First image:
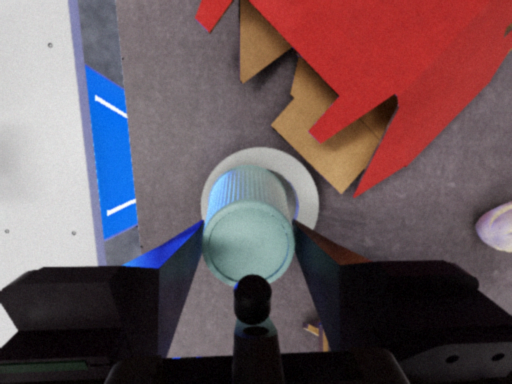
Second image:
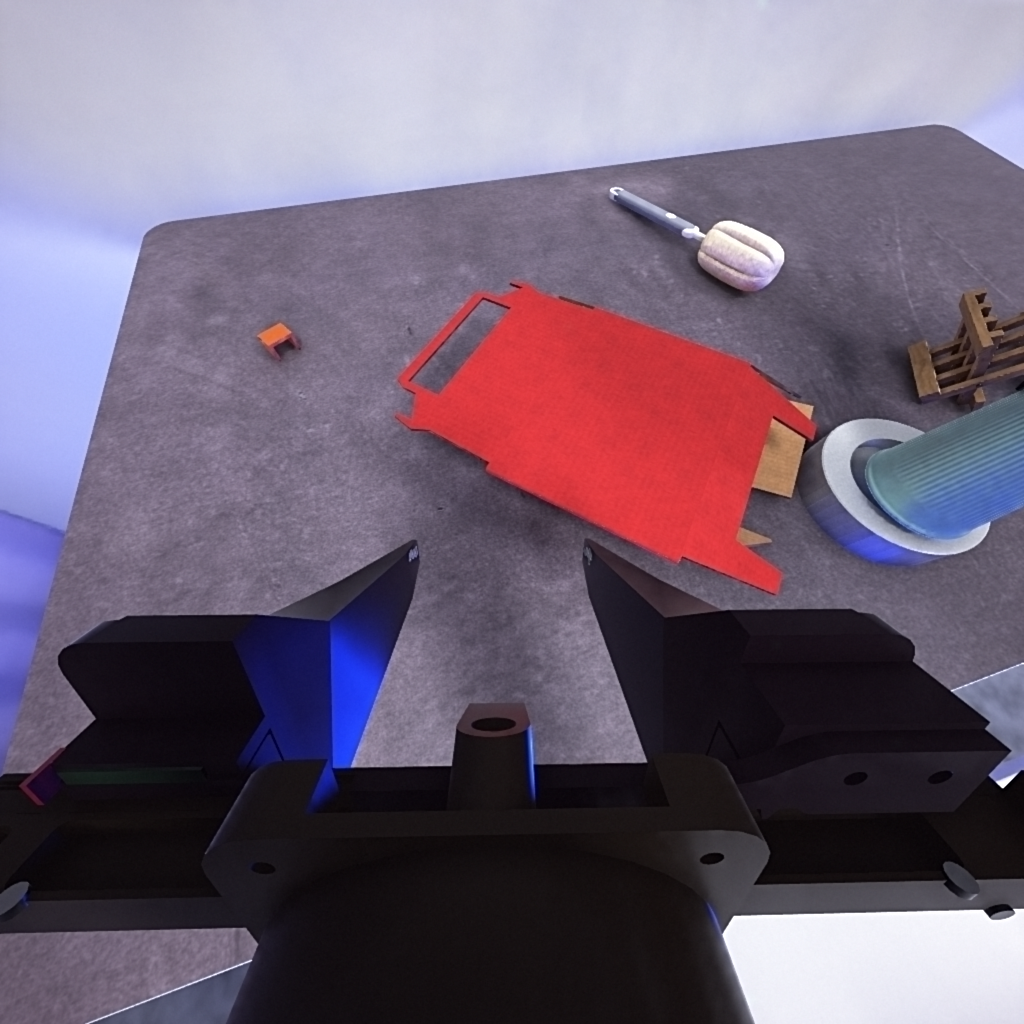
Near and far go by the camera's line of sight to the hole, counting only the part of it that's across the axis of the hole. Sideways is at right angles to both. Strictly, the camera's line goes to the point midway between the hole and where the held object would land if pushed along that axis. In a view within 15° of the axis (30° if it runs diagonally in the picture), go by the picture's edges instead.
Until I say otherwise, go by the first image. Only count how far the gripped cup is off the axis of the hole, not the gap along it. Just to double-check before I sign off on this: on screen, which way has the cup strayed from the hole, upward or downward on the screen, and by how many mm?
Upward, 4.9 mm
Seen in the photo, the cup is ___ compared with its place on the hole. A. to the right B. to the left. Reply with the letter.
B
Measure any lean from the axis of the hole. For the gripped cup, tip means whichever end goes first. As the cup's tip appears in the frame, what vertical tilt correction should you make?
Tip tilted down
